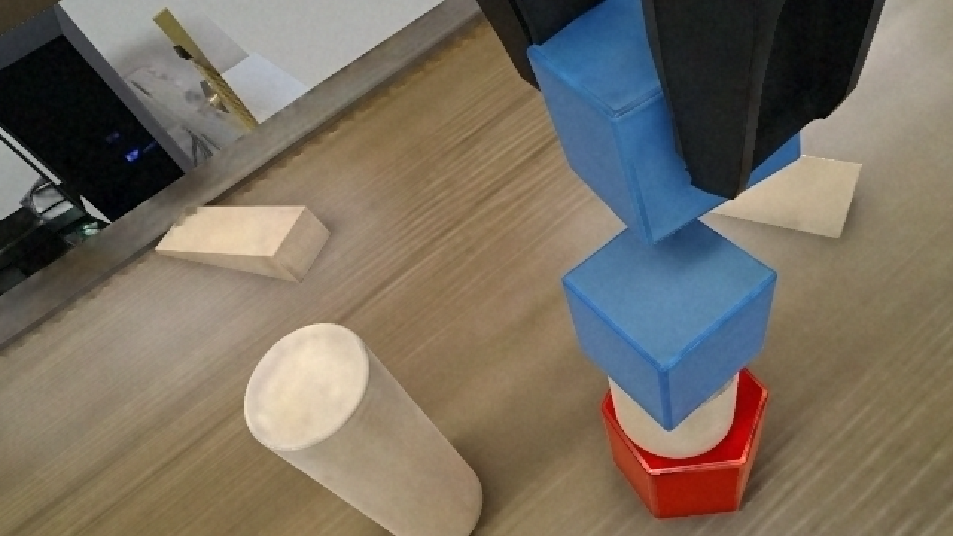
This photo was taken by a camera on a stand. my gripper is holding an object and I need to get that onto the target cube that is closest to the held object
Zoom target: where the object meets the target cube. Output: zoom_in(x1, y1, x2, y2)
zoom_in(390, 60, 830, 500)
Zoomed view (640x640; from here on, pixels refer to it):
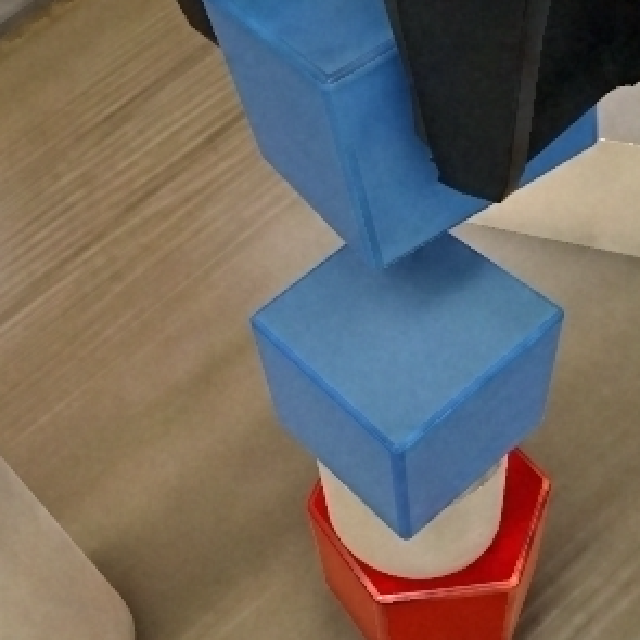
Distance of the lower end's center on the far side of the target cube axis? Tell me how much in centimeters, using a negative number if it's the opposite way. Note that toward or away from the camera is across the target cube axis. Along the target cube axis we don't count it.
1.7
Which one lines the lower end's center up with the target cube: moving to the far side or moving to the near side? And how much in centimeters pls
Near side, 1.7 cm
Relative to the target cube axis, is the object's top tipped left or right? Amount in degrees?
Left, 7°
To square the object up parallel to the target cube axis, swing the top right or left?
Right
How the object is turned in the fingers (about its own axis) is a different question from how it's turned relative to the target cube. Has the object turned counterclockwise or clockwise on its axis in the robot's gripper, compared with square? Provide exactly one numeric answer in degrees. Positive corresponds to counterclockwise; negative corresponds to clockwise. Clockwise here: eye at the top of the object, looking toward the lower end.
-11
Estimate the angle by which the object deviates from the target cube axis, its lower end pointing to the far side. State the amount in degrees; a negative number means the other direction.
-3
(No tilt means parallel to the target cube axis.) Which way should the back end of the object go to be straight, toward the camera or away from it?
Toward the camera, by 3°.
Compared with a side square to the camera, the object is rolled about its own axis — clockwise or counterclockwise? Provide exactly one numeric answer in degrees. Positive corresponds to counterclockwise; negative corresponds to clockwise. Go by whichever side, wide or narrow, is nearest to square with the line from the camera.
27
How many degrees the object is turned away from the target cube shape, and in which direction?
11° clockwise
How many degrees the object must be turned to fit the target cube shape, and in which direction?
11° counterclockwise
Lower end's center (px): (415,150)
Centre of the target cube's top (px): (399,314)
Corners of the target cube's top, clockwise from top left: (243,317), (401,197), (573,310), (396,455)
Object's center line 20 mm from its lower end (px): (388,21)
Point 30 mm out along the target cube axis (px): (390,146)
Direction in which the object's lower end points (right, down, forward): [0.37, 0.61, 0.70]
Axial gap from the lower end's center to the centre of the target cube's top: 1.2 cm
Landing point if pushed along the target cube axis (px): (416,214)
